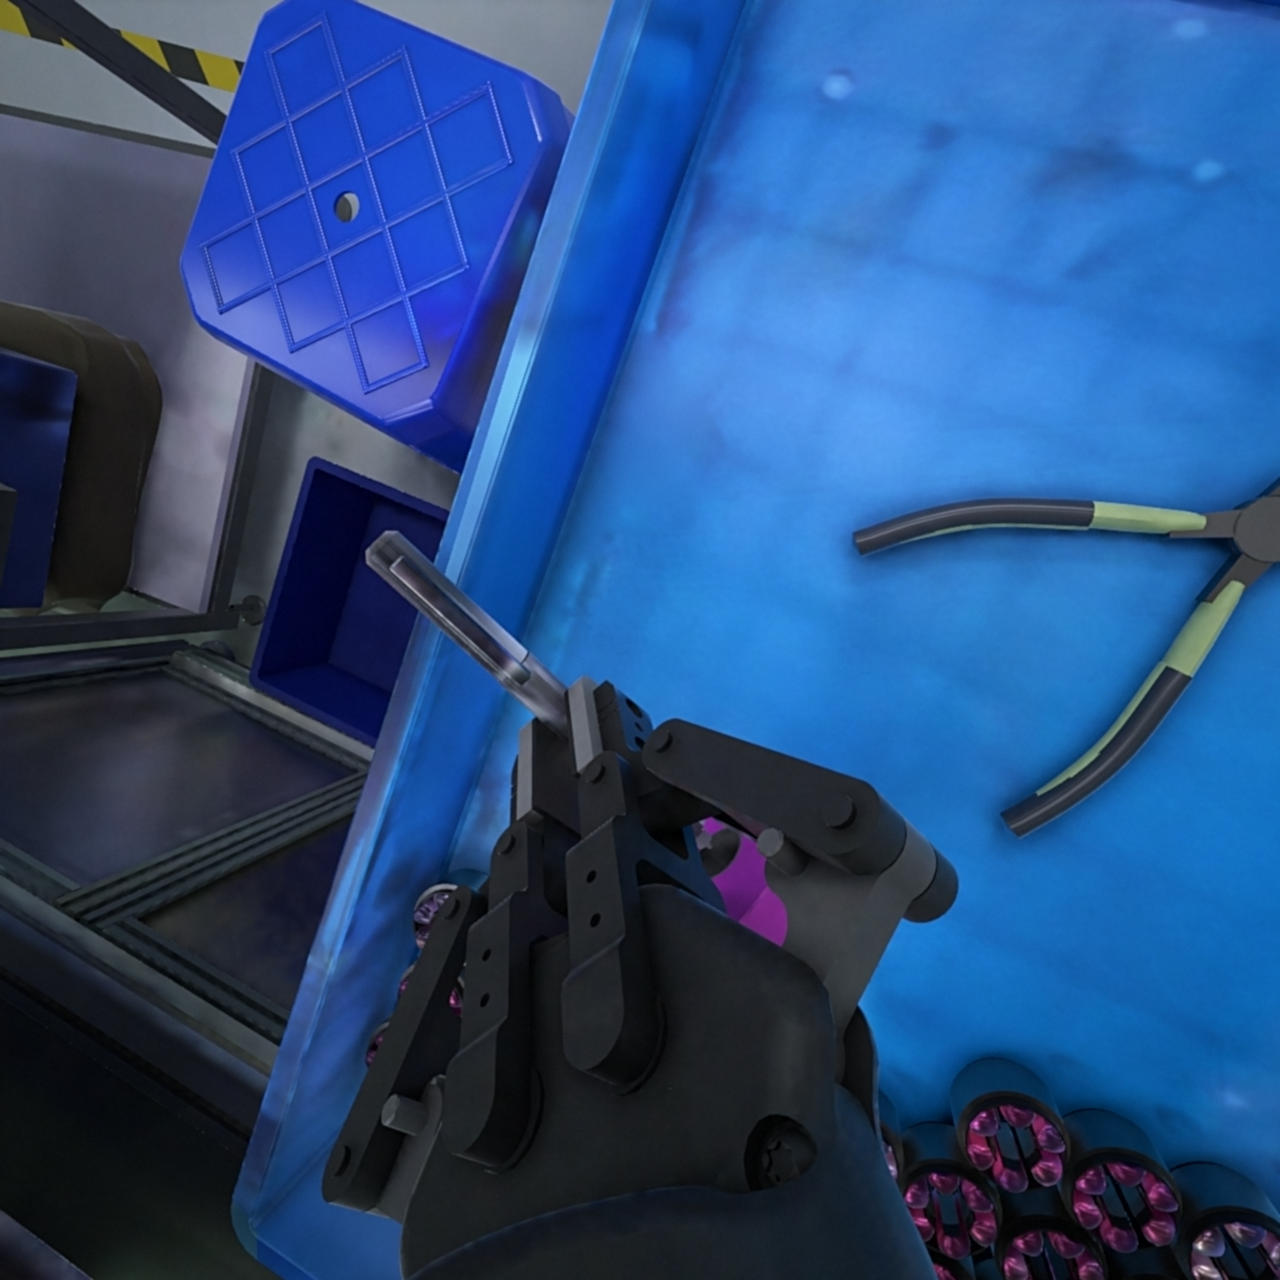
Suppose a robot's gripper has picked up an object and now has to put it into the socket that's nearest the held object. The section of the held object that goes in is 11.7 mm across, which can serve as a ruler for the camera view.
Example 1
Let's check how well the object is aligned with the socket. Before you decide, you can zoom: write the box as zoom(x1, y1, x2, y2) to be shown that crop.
zoom(670, 820, 770, 920)
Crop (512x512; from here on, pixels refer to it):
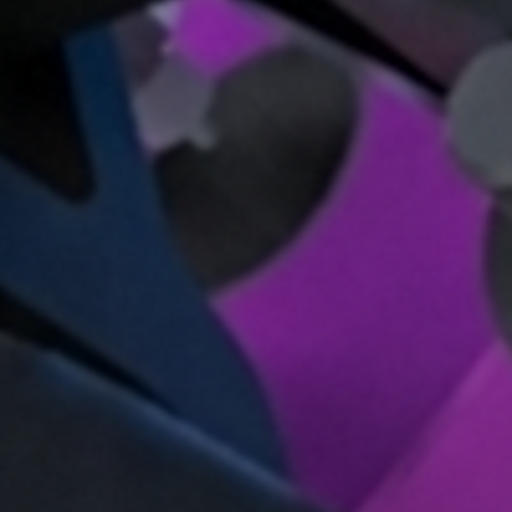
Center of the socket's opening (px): (243, 167)
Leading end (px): (215, 141)
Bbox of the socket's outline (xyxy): [132, 46, 357, 294]
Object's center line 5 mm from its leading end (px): (160, 91)
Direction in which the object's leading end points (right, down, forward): [0.68, 0.67, 0.30]
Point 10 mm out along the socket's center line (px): (132, 64)
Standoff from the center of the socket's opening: 0.0013 m
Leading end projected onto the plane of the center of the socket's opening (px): (229, 154)
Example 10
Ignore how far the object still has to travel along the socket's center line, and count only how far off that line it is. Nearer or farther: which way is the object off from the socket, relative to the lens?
Farther
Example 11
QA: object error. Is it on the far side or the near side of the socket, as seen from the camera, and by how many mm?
Far side, 2.0 mm
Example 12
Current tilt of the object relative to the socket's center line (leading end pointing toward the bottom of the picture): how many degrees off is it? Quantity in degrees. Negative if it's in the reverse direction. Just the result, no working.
-1
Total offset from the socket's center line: 0.0020 m
